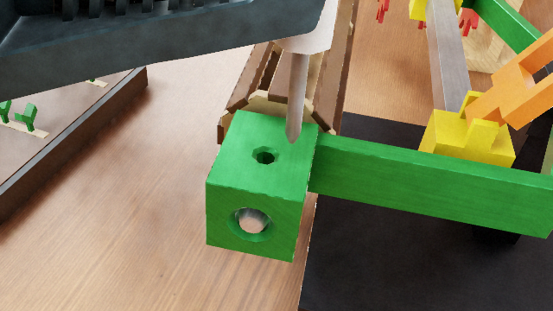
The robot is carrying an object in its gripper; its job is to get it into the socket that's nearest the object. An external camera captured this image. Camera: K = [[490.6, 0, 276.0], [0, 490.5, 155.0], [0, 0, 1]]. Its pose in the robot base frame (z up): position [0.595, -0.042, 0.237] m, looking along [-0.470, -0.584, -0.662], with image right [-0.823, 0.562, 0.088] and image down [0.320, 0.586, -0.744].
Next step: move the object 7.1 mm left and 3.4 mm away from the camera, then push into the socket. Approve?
Yes. It's already straight, so go ahead.

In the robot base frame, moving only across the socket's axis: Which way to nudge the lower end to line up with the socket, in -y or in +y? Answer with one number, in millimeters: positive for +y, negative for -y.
-7.1

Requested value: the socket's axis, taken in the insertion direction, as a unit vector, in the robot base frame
[0.00, 0.00, -1.00]

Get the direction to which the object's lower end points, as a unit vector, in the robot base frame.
[-0.02, 0.03, -1.00]

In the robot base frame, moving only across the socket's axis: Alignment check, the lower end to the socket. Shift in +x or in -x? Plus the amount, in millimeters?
+x, 3.4 mm

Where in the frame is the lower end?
(291, 142)

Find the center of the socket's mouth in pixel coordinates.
(265, 155)

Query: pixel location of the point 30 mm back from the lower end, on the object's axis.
(301, 47)

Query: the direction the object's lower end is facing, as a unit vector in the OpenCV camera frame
[-0.06, 0.75, 0.65]

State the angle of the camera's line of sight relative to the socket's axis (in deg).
48 degrees

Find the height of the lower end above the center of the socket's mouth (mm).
8.9 mm

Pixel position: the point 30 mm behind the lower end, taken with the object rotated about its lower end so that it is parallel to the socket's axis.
(305, 48)

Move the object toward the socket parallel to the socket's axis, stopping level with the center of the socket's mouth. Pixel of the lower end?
(288, 165)
